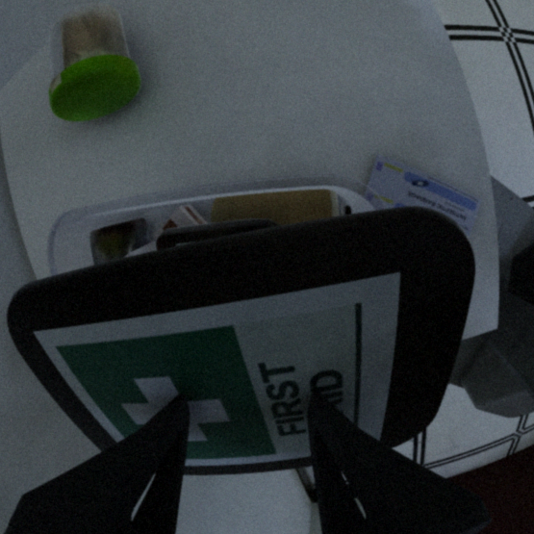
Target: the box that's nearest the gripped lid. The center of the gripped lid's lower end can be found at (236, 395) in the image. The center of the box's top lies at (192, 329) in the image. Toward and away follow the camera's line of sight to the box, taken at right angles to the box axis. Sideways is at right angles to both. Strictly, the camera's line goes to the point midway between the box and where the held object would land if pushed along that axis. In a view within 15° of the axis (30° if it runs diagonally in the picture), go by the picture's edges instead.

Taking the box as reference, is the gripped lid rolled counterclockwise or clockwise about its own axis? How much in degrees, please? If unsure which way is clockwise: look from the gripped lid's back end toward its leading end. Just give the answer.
Counterclockwise, 5°
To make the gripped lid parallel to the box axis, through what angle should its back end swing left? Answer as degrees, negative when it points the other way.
13
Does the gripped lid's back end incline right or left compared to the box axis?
Right
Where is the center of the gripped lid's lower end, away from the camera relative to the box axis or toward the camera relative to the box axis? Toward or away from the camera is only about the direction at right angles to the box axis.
Away
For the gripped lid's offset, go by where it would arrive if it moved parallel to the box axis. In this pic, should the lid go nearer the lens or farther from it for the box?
Nearer
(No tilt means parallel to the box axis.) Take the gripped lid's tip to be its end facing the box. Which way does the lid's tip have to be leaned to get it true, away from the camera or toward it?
Away
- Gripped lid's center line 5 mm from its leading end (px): (235, 405)
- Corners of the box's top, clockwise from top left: (37, 218), (399, 170), (379, 427), (96, 403)
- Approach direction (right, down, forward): [0.14, -0.31, 0.94]
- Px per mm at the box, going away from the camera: 1.7
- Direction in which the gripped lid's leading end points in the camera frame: [-0.04, -0.45, 0.89]
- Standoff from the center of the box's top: 23.9 mm
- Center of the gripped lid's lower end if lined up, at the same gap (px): (171, 356)
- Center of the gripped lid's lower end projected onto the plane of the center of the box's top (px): (248, 362)
